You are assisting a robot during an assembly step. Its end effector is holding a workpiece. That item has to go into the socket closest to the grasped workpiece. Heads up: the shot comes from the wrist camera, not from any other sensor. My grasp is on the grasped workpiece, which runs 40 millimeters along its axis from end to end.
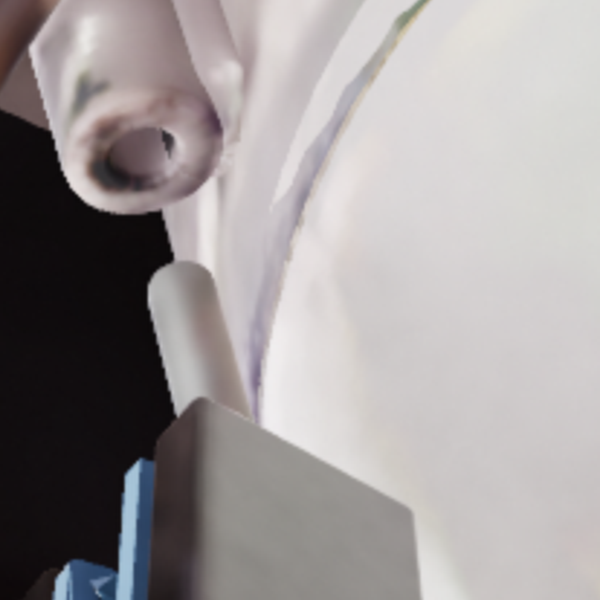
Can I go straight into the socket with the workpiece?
Not yet. Swing the workpiece's rear end 7° away from the camera, pivoting on its leading end. Then push it straight in.
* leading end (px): (179, 284)
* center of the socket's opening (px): (145, 157)
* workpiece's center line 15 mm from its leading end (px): (210, 398)
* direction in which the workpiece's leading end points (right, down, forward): [-0.14, -0.71, 0.69]
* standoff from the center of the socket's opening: 16.0 mm
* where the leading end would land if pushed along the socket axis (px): (142, 158)
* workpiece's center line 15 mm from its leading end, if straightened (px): (217, 412)
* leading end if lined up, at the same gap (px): (182, 282)
